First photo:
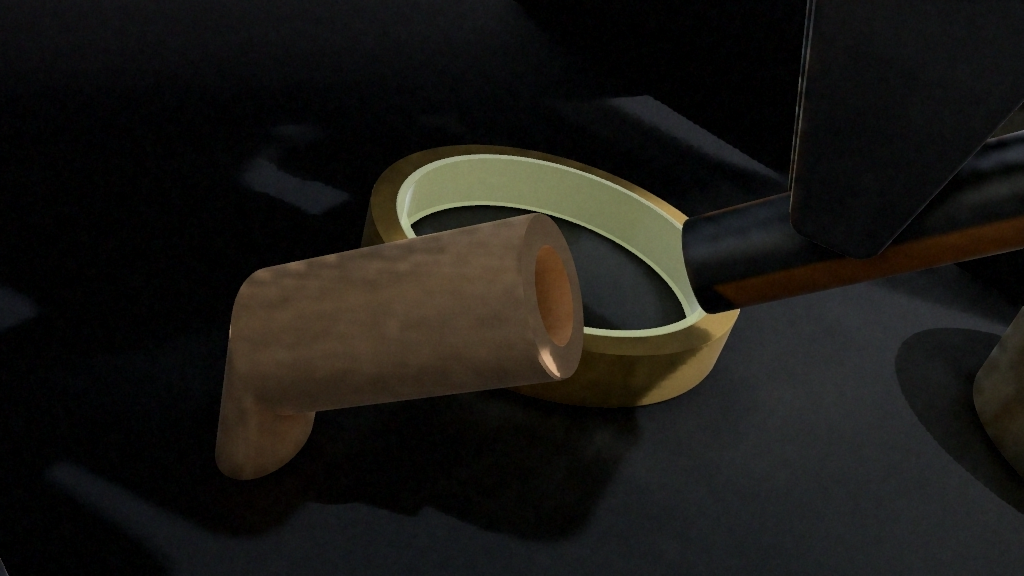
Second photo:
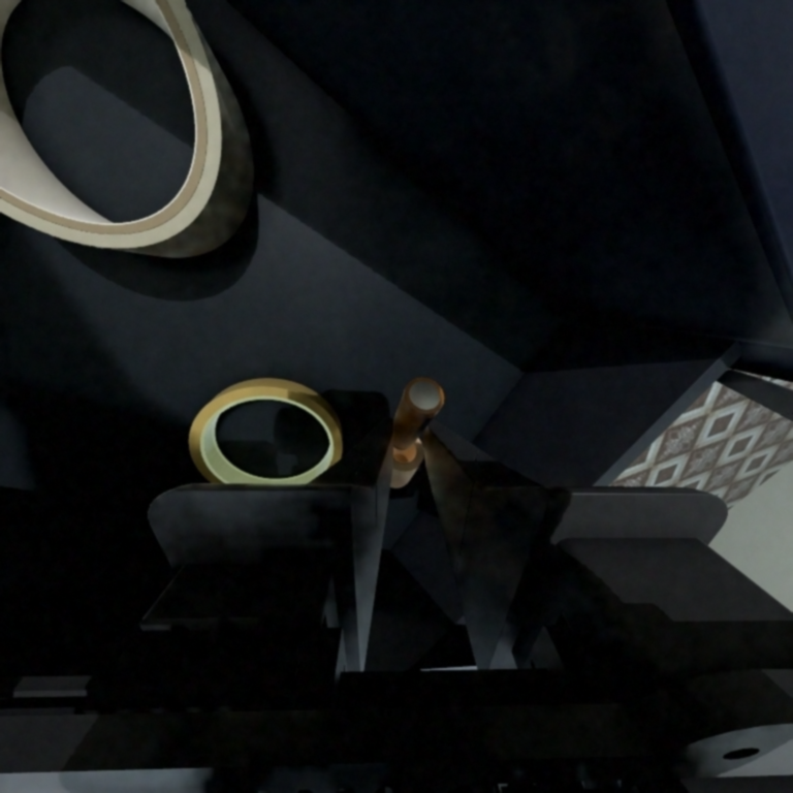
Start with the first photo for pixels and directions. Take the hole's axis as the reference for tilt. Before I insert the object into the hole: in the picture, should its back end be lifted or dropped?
Dropped
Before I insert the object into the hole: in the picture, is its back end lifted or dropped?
Lifted
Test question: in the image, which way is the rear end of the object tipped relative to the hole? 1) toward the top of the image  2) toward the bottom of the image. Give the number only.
1
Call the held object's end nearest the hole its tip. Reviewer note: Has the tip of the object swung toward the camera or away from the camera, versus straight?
The tip has swung 3° away from the camera.
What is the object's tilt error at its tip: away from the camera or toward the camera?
The tip is off by 3° away from the camera.
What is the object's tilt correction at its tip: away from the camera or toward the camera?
The tip needs 3° toward the camera.
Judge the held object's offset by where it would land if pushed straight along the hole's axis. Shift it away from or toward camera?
Toward
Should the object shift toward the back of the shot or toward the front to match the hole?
Toward the front
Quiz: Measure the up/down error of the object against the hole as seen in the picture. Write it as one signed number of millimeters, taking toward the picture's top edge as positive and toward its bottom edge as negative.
+0.6 mm
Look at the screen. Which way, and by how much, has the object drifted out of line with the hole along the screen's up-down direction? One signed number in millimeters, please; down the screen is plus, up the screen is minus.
-0.6 mm
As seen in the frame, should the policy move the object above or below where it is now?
Below
